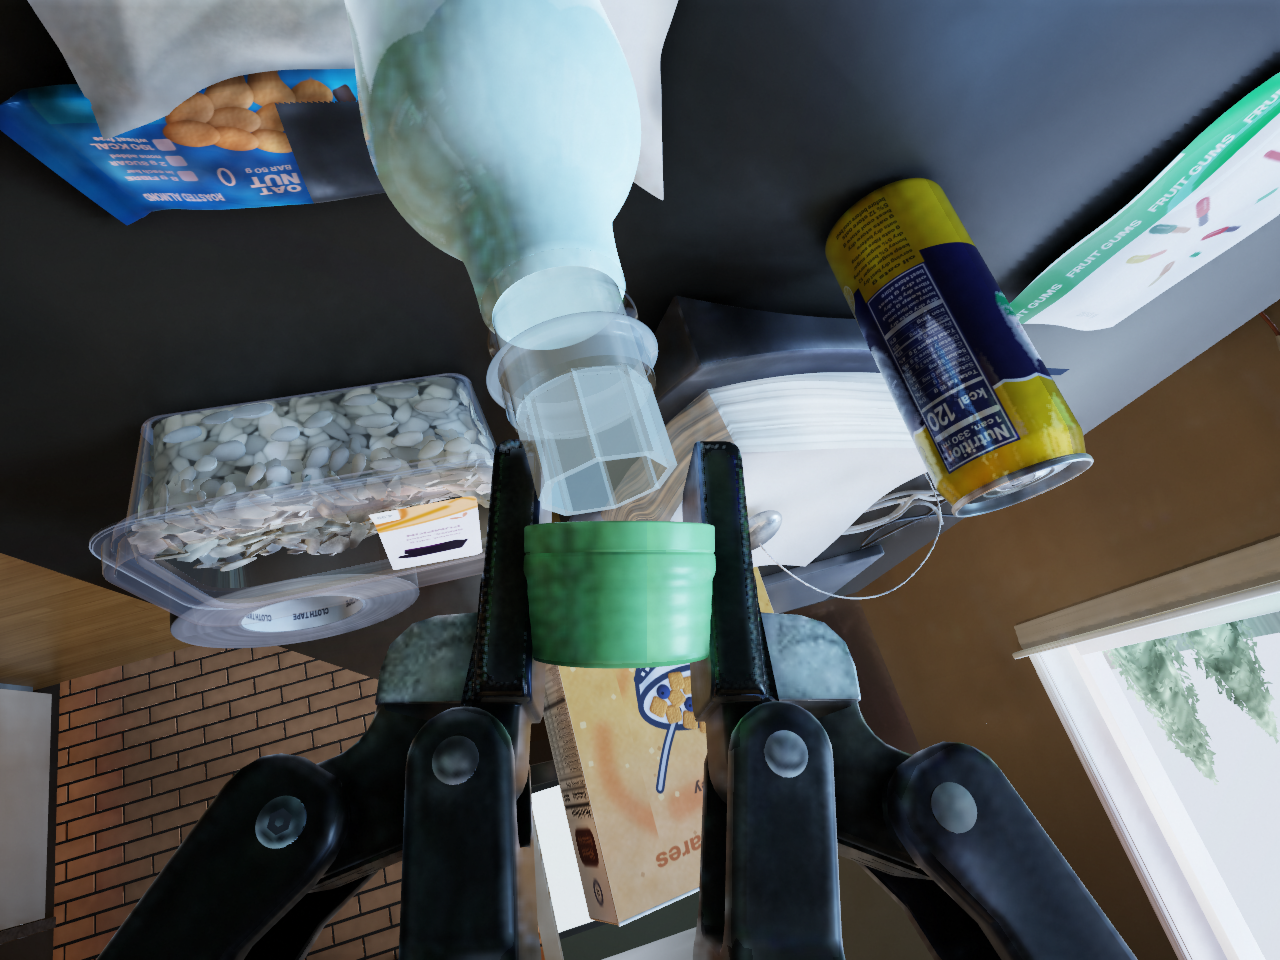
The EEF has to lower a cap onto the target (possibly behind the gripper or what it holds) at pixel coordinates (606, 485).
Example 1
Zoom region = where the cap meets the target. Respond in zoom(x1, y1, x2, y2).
zoom(450, 330, 800, 680)
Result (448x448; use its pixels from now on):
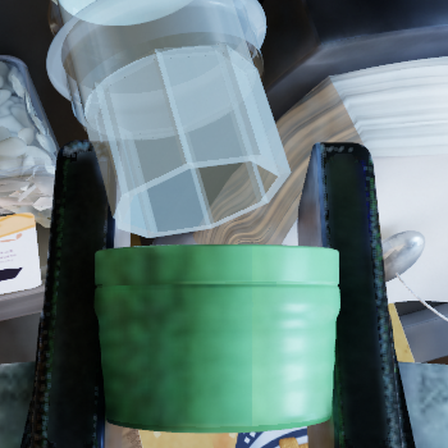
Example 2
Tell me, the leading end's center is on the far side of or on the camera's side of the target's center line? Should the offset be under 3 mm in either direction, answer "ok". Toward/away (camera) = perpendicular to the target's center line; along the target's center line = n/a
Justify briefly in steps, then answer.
Leading end at [217, 252], target at [200, 199]
Gap along the axis ≈ 6.6 mm
Pushed straight on, it lands at [201, 196]
Its miss has a component of 1.9 px towards the camera
Scale that way ≈ 3.3 px/mm
Offset = 1.9 / 3.3 = 0.6 mm
Final answer: ok
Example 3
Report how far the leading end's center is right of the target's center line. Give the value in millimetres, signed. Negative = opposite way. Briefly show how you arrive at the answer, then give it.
Leading end at [217, 252], target at [200, 199]
Gap along the axis ≈ 6.6 mm
Pushed straight on, it lands at [201, 196]
Its miss has a component of 1.6 px right
Scale that way ≈ 9.06 px/mm
Offset = 1.6 / 9.06 = 0.2 mm
Final answer: 0.2
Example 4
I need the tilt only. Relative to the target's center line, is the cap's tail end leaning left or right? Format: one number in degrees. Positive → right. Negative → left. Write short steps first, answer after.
Leading end at [217, 252]
10 mm back along its center line: [217, 346]
If it were straight, that would be at [242, 340]
The difference has a component of 25.9 px left
At about 9.57 px/mm, that's 25.9 / 9.57 = 2.7 mm
Its tail end leans asin(2.7 / 10) = 16° that way, so its leading end points right
Final answer: -16
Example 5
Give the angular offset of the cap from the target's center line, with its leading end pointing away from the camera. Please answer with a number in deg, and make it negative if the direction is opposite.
-14
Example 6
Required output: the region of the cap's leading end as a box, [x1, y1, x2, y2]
[95, 243, 338, 258]
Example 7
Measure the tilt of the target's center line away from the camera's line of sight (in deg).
69
